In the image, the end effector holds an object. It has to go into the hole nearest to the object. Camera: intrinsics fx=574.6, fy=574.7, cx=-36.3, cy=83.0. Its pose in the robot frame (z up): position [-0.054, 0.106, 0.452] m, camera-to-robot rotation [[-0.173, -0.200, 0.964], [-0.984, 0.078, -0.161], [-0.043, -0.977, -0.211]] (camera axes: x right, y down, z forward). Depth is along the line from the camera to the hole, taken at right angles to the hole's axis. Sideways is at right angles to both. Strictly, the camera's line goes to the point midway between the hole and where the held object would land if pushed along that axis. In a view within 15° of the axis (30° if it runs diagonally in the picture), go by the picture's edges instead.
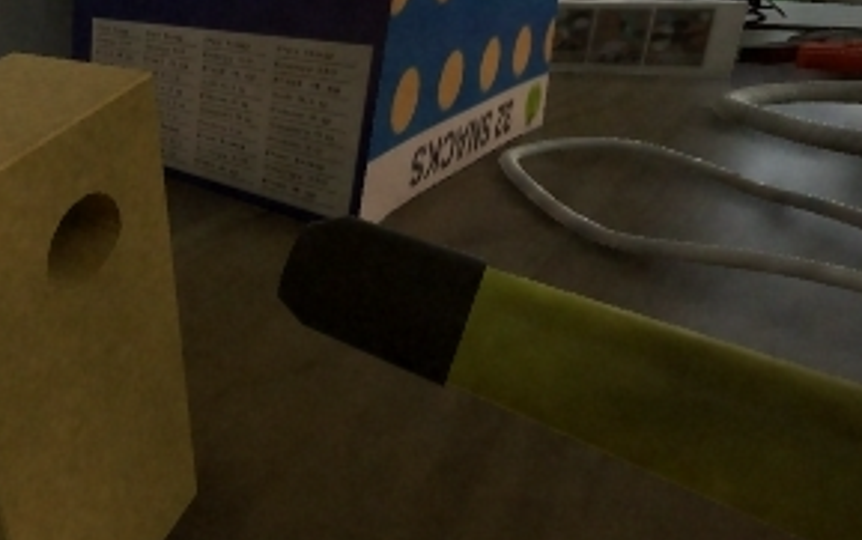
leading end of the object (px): (298, 257)
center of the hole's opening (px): (85, 240)
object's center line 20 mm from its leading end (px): (571, 371)
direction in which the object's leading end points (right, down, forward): [-0.68, -0.24, 0.69]
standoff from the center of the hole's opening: 25.3 mm
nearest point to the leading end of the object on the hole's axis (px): (279, 326)
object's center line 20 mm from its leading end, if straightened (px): (577, 354)
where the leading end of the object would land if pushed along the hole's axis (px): (100, 189)
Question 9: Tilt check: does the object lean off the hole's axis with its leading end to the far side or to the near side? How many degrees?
7 deg to the near side
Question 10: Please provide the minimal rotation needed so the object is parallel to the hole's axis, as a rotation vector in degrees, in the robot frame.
[-3, 6, -4]
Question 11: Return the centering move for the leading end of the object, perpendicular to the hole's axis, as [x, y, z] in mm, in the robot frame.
[-1.5, 2.8, -6.5]
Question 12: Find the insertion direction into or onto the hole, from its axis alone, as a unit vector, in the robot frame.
[0.88, 0.48, 0.00]
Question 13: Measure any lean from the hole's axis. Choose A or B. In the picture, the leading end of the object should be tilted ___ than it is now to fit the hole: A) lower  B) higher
A
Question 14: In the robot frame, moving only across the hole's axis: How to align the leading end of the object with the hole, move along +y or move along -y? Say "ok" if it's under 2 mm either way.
+y
